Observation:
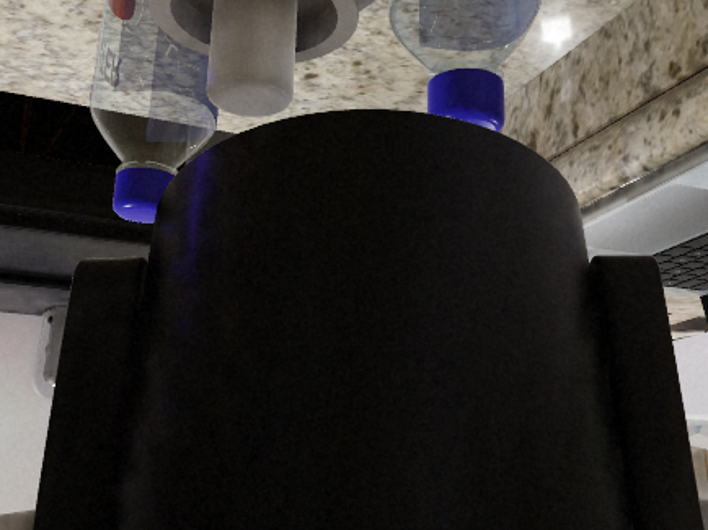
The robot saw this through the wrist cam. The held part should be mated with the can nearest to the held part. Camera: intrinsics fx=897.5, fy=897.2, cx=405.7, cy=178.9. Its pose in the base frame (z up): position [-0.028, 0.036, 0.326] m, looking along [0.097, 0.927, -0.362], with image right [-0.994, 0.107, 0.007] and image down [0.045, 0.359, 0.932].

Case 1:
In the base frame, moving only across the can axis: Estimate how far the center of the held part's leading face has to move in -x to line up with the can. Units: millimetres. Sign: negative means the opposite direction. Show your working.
Move right ≈ -16.3 mm, along [-0.98, 0.22, 0.00]
Move away from the camera ≈ 8.9 mm, along [0.22, 0.98, 0.00]
x: -16.3 × -0.98 + 8.9 × 0.22 = 17.9 mm
So: -17.9
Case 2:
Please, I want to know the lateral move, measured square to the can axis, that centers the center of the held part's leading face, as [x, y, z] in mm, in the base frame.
[17.8, 5.0, 0.0]
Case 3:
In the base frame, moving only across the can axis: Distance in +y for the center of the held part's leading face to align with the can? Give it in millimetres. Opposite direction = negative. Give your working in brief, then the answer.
Move right ≈ -16.3 mm, along [-0.98, 0.22, 0.00]
Move away from the camera ≈ 8.9 mm, along [0.22, 0.98, 0.00]
y: -16.3 × 0.22 + 8.9 × 0.98 = 5.1 mm
So: 5.1
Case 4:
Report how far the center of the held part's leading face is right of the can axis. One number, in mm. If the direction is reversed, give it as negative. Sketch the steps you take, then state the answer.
Leading end at (370, 242), can at (249, 102)
Gap along the axis ≈ 22.7 mm
Pushed straight on, it lands at (371, 78)
Its miss has a component of 120.7 px right
Scale that way ≈ 7.42 px/mm
Offset = 120.7 / 7.42 = 16.3 mm
So: 16.3
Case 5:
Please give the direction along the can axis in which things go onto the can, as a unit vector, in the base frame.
[0.00, 0.00, -1.00]
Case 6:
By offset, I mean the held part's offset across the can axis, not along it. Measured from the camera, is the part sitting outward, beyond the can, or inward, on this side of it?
Inward
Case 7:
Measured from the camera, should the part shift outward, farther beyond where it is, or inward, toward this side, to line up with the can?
Outward
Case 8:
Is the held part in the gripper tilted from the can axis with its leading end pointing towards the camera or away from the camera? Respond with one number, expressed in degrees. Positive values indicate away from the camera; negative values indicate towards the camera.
15
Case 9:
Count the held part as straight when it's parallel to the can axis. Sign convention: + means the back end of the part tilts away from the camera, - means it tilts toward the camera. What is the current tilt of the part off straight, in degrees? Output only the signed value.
-15
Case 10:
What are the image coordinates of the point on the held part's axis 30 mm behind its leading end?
(371, 489)
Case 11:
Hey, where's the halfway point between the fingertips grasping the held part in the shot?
(370, 265)
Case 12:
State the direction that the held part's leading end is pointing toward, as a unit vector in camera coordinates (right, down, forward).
[-0.03, -0.81, 0.59]
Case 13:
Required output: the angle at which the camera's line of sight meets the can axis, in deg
64°
